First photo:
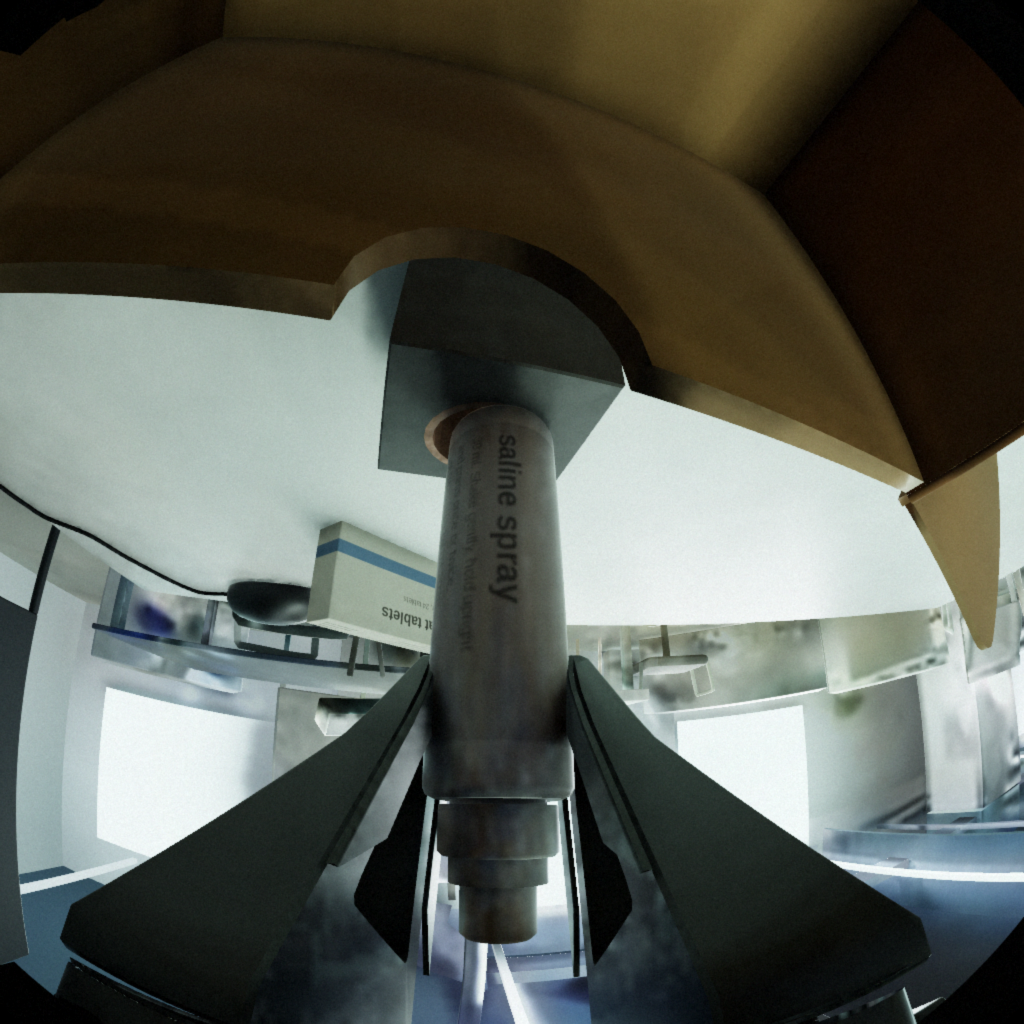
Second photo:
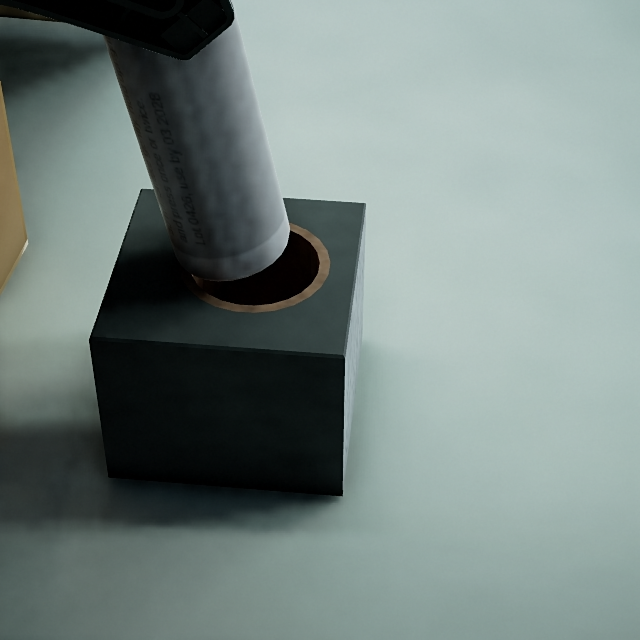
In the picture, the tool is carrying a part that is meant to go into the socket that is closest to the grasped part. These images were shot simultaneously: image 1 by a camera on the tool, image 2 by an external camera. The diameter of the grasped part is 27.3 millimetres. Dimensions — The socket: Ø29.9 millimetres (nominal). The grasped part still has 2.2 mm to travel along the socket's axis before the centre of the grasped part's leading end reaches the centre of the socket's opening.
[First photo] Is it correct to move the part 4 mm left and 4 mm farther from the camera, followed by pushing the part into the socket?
Not yet. Tilt the part's back end 11° farther from the camera, pivoting on its leading end. Then make that move, and push it straight in.
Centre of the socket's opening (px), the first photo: (486, 441)
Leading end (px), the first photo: (501, 439)
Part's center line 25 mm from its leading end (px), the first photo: (500, 513)
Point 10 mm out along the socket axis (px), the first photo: (485, 472)
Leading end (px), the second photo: (234, 246)
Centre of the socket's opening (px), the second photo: (255, 263)
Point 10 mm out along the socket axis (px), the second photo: (253, 229)
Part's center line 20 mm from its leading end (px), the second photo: (214, 178)
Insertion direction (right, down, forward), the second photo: [0.00, 0.75, 0.66]
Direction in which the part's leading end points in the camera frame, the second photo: [0.18, 0.72, 0.67]
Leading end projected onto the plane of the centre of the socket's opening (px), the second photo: (234, 253)
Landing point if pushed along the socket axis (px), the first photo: (501, 432)
